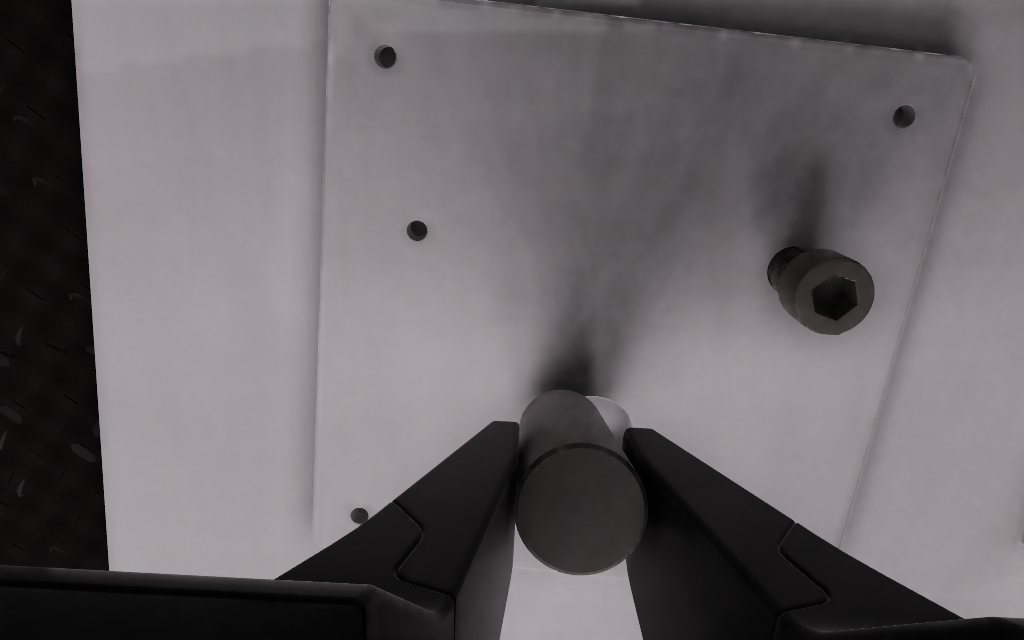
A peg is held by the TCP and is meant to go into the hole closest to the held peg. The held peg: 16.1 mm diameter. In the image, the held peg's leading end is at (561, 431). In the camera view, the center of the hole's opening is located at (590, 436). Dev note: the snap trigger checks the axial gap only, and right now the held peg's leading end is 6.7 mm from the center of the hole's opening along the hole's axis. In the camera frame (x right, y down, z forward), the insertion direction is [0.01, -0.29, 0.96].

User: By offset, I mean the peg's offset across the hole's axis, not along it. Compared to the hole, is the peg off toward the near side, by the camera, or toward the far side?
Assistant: Toward the near side, 5.3 mm.
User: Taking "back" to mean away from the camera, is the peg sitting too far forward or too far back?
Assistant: too far forward
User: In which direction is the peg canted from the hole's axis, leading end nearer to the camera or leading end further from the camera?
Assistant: Further
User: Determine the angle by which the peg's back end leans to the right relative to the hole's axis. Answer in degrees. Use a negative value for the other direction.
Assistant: +2
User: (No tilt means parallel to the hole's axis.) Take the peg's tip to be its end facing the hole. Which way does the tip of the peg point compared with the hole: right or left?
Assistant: Left
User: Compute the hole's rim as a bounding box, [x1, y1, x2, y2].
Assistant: [548, 396, 634, 475]
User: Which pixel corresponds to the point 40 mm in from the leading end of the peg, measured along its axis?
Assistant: (575, 489)
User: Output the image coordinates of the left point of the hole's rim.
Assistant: (548, 443)
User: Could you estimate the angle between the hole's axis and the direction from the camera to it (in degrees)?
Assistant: 27°
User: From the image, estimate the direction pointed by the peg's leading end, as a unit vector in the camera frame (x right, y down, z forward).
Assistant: [0.02, -0.03, 1.00]
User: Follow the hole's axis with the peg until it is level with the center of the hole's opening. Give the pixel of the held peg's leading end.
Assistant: (559, 416)
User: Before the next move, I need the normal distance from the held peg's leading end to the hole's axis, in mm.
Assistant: 7.7 mm
